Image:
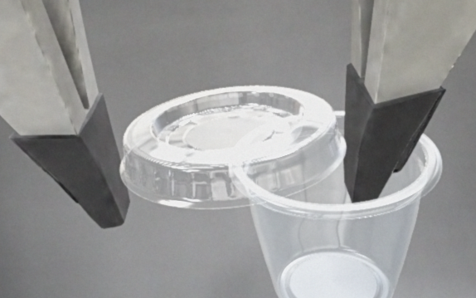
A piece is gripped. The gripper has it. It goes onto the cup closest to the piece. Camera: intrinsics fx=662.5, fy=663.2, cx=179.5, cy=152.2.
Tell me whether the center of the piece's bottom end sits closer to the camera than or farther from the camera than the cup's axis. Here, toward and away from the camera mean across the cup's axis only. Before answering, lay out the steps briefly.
Bottom at (230, 153), cup at (331, 153)
Gap along the axis ≈ 2.8 mm
Pushed straight on, it lands at (232, 164)
Its miss has a component of 5.6 px closer to the camera
Scale that way ≈ 2.34 px/mm
Offset = 5.6 / 2.34 = 2.4 mm
So: Closer
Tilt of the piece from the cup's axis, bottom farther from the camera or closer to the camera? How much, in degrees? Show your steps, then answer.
If it were straight, the piece would be seen about 61° from end-on
It's seen about 66° from end-on
Its rear end leans 66 - 61 = 5° farther from the camera, so its bottom points closer to the camera
So: 5 degrees closer
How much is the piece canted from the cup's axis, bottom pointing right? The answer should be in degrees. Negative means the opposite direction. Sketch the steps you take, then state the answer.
Bottom at (230, 153)
10 mm back along its center line: (225, 108)
If it were straight, that would be at (226, 109)
The difference has a component of 1.3 px left
At about 4.92 px/mm, that's 1.3 / 4.92 = 0.3 mm
Its rear end leans asin(0.3 / 10) = 2° that way, so its bottom points right
So: 2
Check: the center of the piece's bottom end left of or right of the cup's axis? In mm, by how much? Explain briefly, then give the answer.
Bottom at (230, 153), cup at (331, 153)
Gap along the axis ≈ 2.8 mm
Pushed straight on, it lands at (232, 164)
Its miss has a component of 99.7 px left
Scale that way ≈ 4.8 px/mm
Offset = 99.7 / 4.8 = 20.8 mm
So: 20.8 mm left
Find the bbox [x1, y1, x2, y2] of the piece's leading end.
[120, 111, 346, 209]
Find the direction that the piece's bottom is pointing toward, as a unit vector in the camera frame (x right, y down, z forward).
[0.14, 0.91, 0.40]
